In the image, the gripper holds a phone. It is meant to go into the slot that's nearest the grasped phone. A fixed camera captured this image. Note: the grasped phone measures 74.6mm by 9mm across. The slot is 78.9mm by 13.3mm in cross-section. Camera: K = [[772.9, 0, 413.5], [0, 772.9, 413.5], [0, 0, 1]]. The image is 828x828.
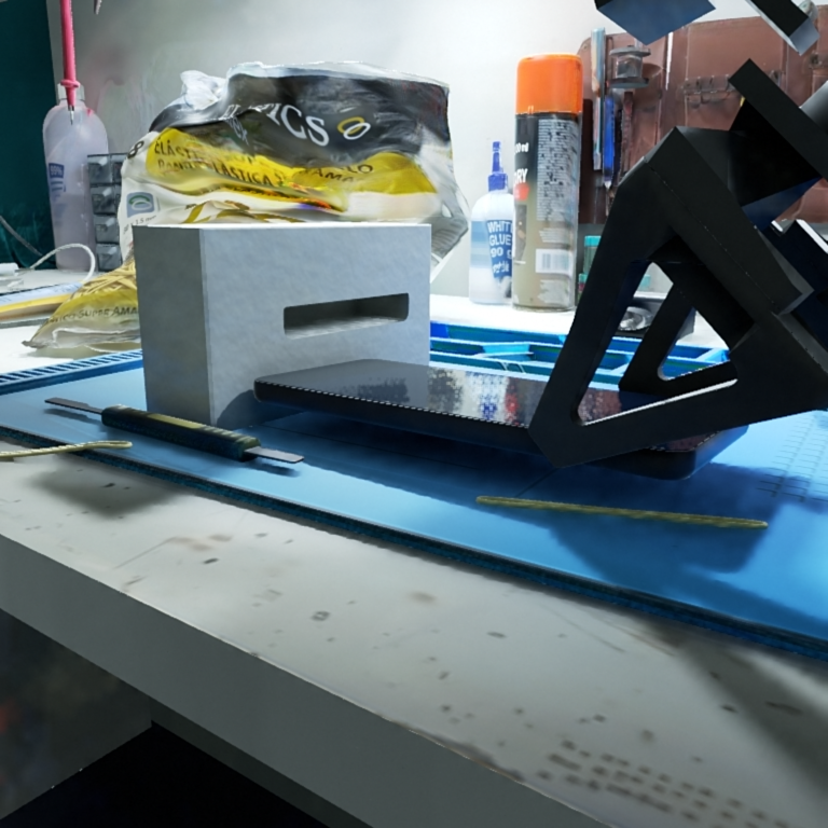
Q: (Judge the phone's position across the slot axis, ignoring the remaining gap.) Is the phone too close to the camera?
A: Yes.
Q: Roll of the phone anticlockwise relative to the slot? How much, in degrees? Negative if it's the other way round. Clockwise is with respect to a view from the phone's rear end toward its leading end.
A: -2
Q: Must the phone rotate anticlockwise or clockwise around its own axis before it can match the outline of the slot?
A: anticlockwise
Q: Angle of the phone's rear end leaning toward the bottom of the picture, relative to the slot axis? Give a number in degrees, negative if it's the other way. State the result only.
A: -1
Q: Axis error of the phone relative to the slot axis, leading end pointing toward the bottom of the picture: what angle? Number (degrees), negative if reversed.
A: +1
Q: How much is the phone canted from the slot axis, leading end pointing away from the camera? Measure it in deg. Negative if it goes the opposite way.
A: -3
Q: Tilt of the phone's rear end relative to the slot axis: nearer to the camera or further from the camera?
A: further
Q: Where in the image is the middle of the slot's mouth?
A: (351, 314)
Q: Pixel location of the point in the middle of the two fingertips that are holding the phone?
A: (591, 422)
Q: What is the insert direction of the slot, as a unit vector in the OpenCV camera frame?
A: [-0.78, -0.17, 0.61]
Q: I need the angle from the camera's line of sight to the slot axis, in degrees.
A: 47
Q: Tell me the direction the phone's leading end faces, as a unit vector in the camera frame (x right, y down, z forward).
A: [-0.81, -0.14, 0.57]
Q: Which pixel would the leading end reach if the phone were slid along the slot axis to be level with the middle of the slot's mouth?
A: (307, 375)
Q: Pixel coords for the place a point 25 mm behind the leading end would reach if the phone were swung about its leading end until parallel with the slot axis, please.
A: (356, 385)
